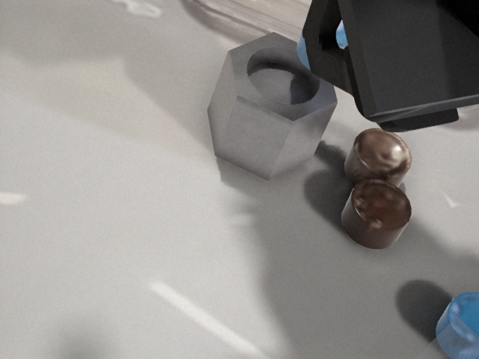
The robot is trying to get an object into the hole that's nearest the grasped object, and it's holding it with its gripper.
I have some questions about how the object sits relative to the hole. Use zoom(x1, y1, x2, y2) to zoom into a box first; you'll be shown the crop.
zoom(210, 0, 460, 250)
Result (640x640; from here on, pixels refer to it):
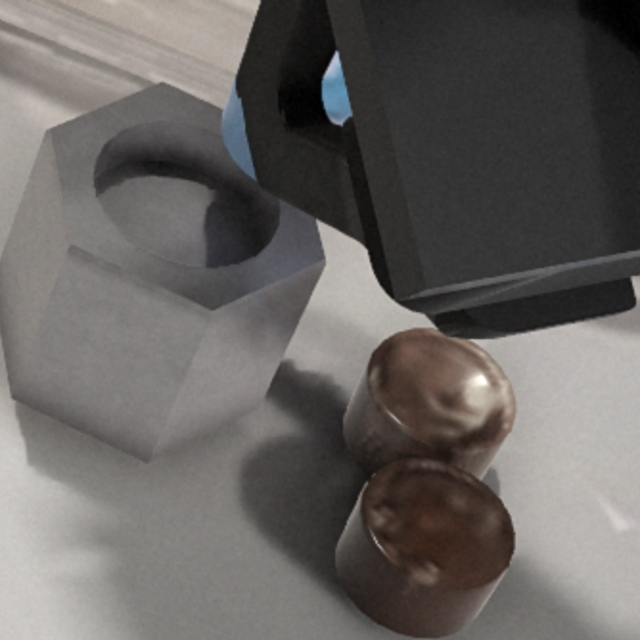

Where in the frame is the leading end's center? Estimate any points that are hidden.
(296, 144)

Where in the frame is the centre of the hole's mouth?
(187, 193)

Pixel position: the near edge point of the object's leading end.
(275, 196)

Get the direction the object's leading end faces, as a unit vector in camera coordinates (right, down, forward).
[-0.23, 0.61, 0.76]

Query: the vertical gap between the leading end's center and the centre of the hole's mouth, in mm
5 mm

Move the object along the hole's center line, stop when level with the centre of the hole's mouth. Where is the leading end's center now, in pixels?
(284, 172)

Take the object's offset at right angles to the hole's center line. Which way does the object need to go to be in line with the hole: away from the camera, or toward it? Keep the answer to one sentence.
It needs to go toward the camera.
